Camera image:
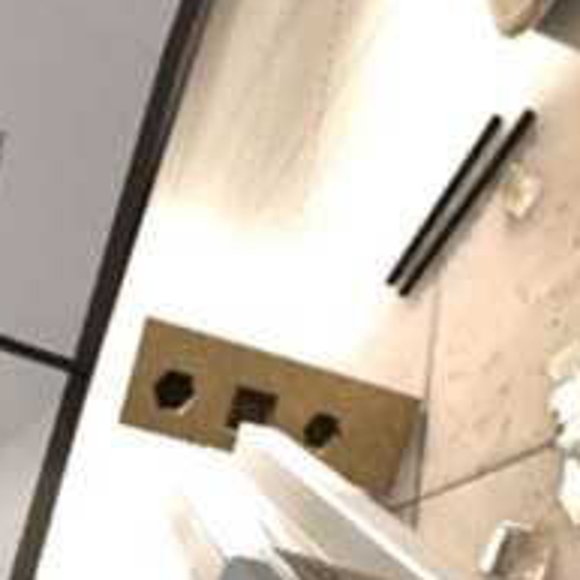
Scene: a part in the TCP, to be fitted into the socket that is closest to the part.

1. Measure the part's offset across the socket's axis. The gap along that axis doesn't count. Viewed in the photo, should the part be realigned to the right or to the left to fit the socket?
Right
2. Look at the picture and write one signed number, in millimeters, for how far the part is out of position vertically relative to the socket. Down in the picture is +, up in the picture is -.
+14.2 mm
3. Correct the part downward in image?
No
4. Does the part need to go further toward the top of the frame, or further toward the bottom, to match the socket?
Further toward the top
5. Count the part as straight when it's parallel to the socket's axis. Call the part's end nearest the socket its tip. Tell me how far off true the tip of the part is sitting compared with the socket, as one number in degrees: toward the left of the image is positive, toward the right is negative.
3°
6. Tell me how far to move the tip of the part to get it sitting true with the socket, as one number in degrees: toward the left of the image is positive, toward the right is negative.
-3°
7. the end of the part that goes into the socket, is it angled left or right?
left
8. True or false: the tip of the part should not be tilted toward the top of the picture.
True
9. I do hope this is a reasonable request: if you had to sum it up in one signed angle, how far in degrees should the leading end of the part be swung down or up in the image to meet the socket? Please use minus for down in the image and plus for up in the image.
-4°
